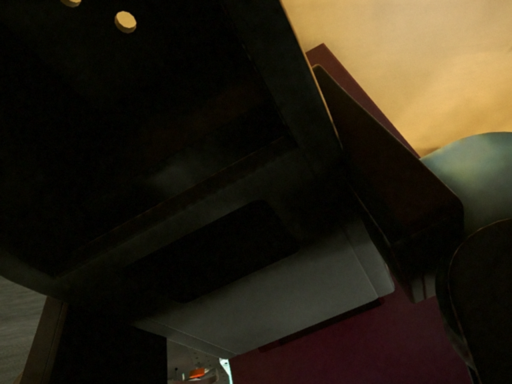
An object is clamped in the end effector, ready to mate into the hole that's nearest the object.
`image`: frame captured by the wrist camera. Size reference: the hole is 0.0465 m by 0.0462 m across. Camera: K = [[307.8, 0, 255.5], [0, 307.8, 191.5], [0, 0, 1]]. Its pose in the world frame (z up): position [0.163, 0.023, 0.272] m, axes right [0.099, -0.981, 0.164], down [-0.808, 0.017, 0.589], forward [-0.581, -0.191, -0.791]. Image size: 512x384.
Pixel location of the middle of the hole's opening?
(296,266)
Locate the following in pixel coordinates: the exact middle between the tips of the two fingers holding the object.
(212,165)
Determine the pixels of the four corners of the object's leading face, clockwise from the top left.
(207,223), (324,164), (397,292), (225,362)
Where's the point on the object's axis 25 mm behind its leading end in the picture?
(239,203)
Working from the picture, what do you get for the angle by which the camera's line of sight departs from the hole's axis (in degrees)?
22 degrees
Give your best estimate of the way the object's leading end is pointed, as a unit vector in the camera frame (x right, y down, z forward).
[0.45, 0.56, 0.70]
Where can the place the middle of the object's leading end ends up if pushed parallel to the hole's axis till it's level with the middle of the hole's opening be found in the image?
(306,278)
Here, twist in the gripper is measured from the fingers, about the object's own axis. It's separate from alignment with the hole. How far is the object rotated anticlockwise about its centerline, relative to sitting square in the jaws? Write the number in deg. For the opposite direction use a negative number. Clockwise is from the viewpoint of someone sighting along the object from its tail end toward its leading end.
-1
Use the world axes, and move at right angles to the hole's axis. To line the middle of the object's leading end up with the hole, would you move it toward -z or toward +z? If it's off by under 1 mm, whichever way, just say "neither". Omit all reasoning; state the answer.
-z
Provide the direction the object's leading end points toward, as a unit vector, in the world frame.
[-0.82, -0.56, -0.15]
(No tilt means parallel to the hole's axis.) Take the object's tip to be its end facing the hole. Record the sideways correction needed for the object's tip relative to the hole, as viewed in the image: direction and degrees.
Left, 5°
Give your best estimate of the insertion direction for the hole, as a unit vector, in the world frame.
[-0.82, -0.50, -0.29]
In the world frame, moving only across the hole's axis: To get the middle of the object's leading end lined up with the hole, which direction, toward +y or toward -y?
+y
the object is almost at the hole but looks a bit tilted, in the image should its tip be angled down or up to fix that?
its tip should be angled up.
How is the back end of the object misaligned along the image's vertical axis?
Tilted up
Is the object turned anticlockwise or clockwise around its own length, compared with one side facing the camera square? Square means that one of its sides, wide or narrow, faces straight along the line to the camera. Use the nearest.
Clockwise
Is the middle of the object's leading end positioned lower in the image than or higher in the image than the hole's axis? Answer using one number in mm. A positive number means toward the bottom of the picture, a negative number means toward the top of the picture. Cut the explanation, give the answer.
4.6
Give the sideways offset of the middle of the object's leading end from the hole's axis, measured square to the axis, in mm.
5.8 mm
